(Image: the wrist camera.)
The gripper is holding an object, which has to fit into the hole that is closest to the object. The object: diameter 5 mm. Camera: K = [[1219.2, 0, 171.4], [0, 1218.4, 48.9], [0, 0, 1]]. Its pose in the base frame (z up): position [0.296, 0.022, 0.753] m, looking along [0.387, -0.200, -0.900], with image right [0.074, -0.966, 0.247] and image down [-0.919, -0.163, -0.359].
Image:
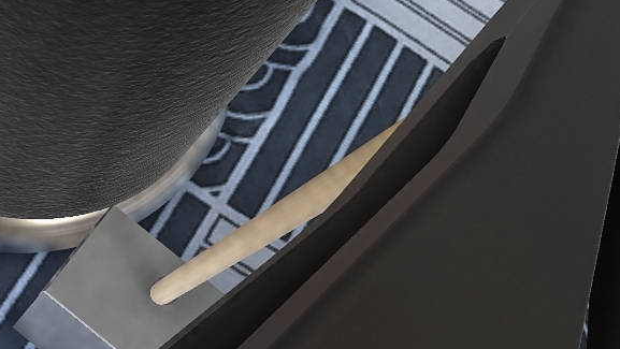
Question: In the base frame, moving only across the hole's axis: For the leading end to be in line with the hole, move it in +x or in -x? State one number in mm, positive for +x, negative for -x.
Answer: 1
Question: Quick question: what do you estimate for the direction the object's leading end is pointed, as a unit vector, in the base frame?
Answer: [0.03, 0.00, -1.00]
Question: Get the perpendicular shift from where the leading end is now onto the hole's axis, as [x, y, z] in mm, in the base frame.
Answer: [1.3, -1.6, 0.0]
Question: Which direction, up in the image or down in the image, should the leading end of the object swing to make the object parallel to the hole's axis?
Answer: Down
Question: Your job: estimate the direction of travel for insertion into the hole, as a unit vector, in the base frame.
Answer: [0.00, 0.00, -1.00]
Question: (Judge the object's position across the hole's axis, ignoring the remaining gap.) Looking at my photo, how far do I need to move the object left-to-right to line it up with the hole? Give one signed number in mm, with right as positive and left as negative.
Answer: +2 mm
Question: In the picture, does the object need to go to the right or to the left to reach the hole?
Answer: It needs to go to the right.
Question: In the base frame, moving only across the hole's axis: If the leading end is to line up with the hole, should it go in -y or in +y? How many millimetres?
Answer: -y, 2 mm
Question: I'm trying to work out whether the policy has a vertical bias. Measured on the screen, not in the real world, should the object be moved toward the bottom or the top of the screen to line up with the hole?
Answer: Top
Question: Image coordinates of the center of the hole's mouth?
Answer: (165, 290)
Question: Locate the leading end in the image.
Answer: (160, 293)
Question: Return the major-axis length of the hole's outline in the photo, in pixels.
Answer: 29 px
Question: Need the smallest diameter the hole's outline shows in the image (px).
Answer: 28 px
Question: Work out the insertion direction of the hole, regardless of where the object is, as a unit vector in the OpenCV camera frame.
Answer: [-0.25, 0.36, 0.90]
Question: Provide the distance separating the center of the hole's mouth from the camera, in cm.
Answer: 27.0 cm
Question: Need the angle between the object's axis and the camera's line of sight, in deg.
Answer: 16 degrees
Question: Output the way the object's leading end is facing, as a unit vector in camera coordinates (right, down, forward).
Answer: [-0.24, 0.33, 0.91]
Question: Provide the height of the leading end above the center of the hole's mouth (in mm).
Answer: 2 mm
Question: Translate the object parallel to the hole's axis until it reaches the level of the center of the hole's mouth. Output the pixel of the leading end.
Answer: (158, 295)
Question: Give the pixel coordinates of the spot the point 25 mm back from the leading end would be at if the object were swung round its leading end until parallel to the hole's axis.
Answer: (191, 271)
